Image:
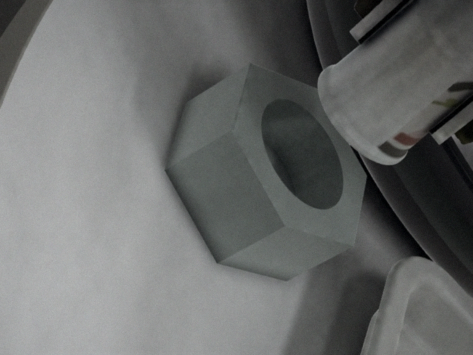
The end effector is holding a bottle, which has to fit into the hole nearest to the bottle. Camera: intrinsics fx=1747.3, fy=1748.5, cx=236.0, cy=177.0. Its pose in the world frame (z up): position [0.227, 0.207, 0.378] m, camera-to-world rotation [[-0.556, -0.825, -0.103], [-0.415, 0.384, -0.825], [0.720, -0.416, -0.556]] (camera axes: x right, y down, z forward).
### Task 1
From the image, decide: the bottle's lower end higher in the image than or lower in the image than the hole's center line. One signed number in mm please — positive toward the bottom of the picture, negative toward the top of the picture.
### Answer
-1.2
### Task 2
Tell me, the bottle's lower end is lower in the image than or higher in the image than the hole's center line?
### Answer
higher
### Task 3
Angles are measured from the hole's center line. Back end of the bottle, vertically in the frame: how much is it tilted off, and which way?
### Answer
9°, up
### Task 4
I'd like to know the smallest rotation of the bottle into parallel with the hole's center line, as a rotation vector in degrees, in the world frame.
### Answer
[-4, -9, 0]
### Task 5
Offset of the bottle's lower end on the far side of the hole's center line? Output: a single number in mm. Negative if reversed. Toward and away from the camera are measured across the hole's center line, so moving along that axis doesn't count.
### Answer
4.1
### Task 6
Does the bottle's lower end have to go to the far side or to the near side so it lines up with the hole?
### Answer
near side
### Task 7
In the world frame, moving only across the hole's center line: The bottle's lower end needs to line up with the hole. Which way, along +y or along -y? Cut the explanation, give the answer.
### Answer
+y
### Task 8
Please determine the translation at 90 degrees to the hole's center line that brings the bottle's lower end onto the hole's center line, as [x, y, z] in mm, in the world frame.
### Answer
[-0.7, 4.2, 0.0]
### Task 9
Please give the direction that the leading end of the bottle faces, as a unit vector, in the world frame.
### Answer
[-0.15, 0.07, -0.99]
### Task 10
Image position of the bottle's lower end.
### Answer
(359, 117)
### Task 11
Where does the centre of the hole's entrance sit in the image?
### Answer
(303, 153)
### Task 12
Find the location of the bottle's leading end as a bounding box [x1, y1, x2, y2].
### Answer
[316, 69, 402, 166]
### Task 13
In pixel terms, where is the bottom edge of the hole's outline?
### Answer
(333, 206)
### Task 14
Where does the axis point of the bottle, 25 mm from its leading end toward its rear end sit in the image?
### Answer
(407, 77)
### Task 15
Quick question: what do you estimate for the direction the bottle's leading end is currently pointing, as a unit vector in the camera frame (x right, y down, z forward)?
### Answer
[-0.65, 0.56, 0.51]
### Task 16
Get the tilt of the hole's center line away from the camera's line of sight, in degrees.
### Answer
59
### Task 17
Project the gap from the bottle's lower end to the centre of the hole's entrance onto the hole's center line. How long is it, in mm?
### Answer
26.6 mm
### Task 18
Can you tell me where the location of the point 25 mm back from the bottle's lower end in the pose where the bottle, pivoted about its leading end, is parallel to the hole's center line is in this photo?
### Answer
(412, 87)
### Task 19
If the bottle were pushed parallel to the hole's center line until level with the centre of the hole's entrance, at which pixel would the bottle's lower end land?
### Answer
(306, 148)
